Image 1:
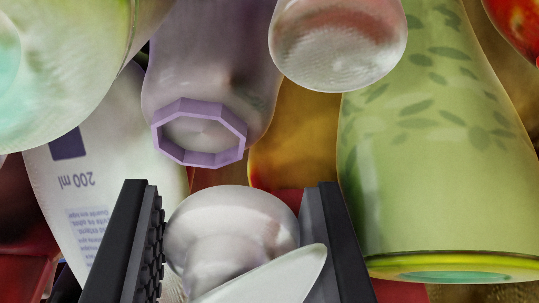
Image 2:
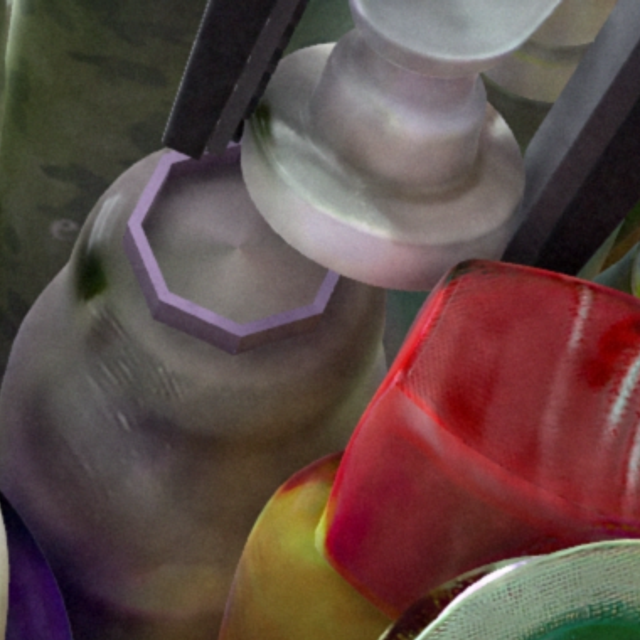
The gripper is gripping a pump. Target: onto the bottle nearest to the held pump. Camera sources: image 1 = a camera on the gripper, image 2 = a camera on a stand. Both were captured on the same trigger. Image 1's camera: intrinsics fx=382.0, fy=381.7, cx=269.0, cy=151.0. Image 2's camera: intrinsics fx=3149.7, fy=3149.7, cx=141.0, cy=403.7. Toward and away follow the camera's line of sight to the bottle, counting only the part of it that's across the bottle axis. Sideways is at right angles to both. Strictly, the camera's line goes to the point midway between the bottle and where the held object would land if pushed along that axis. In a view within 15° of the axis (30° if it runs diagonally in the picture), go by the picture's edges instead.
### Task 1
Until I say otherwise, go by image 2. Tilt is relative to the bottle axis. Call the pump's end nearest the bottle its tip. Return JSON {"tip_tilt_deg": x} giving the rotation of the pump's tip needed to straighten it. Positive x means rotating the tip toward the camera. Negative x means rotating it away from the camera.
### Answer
{"tip_tilt_deg": -20}

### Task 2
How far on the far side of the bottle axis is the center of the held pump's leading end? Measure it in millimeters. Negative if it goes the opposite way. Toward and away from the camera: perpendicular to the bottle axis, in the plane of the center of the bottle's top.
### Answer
-2.1

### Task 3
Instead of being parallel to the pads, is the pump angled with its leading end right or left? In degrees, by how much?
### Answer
right, 4 degrees
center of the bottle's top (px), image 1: (198, 143)
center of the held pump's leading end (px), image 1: (235, 231)
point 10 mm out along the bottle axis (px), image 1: (192, 174)
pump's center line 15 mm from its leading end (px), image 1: (229, 284)
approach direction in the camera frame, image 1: [0.04, -0.82, 0.57]
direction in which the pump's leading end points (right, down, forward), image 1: [0.01, -0.58, 0.82]
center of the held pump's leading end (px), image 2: (375, 191)
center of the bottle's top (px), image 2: (241, 232)
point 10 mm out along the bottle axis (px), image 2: (256, 191)
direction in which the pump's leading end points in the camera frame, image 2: [-0.25, 0.67, 0.70]
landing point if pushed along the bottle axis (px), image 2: (333, 286)
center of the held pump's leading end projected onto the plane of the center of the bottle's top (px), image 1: (243, 151)
